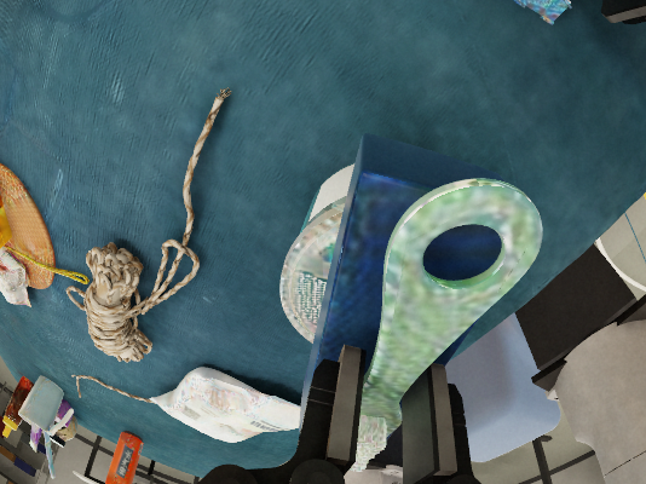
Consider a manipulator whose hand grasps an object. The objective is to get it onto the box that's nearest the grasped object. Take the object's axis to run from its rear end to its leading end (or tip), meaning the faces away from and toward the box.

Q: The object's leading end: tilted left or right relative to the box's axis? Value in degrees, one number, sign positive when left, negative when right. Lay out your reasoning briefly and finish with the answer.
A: Leading end at (377, 386)
10 mm back along its center line: (377, 412)
If it were straight, that would be at (378, 411)
The difference has a component of 1.5 px left
At about 3.04 px/mm, that's 1.5 / 3.04 = 0.5 mm
Its rear end leans asin(0.5 / 10) = 3° that way, so its leading end points right
Answer: -3
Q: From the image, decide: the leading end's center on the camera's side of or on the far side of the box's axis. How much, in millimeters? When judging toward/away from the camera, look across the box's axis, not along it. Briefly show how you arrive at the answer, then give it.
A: Leading end at (377, 386), box at (380, 370)
Gap along the axis ≈ 13.5 mm
Pushed straight on, it lands at (376, 355)
Its miss has a component of 15.8 px towards the camera
Scale that way ≈ 1.47 px/mm
Offset = 15.8 / 1.47 = 10.7 mm
Answer: camera's side, 10.7 mm
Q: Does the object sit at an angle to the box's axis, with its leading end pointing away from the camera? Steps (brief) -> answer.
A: If it were straight, the object would be seen about 59° from end-on
It's seen about 64° from end-on
Its rear end leans 64 - 59 = 5° away from the camera, so its leading end points towards the camera
Answer: no
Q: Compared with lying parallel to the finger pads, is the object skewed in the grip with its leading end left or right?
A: left
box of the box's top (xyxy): [299, 166, 544, 442]
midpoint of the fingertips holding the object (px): (385, 388)
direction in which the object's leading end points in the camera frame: [0.02, -0.71, 0.70]
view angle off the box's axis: 57°
